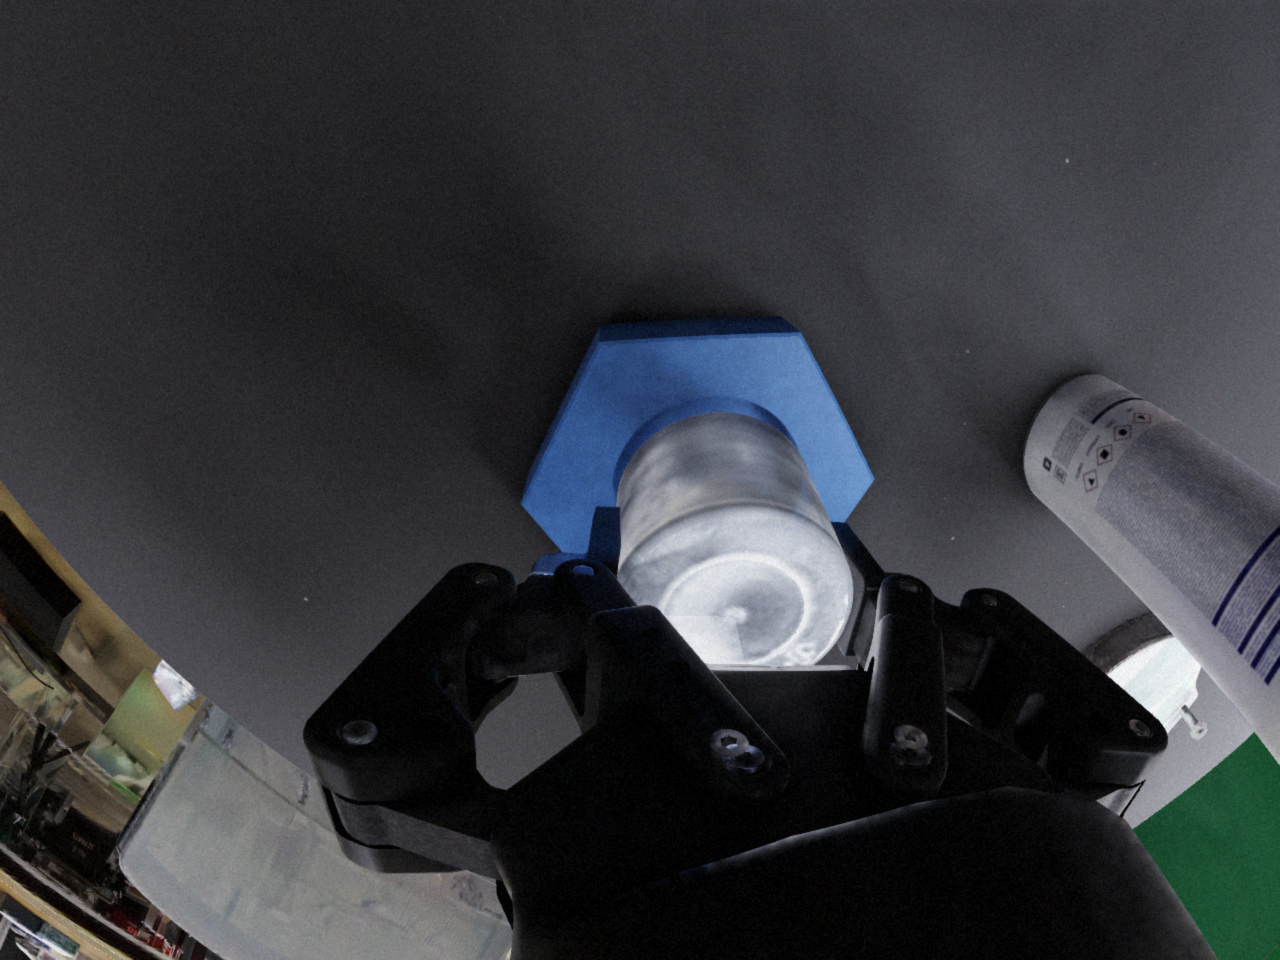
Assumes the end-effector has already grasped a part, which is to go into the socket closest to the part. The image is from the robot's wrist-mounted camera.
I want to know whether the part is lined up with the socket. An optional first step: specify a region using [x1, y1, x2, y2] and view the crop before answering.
[610, 320, 950, 660]
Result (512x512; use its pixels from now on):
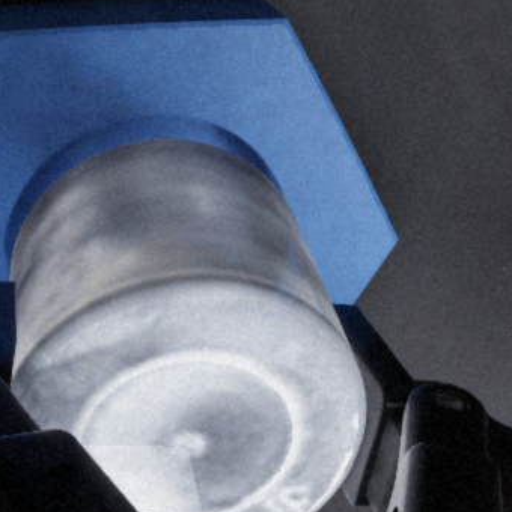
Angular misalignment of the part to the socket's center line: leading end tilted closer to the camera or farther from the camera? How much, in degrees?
0.4° closer
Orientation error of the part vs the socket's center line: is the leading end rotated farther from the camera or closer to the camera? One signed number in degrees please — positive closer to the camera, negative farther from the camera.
0.4
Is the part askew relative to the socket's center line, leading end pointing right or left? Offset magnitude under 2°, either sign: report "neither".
Right
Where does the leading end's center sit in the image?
(150, 283)
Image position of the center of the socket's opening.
(141, 259)
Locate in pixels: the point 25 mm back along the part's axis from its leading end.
(161, 358)
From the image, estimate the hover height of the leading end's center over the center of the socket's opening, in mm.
10
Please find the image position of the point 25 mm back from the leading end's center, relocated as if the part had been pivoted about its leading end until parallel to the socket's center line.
(170, 355)
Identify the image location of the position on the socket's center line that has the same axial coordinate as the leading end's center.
(148, 283)
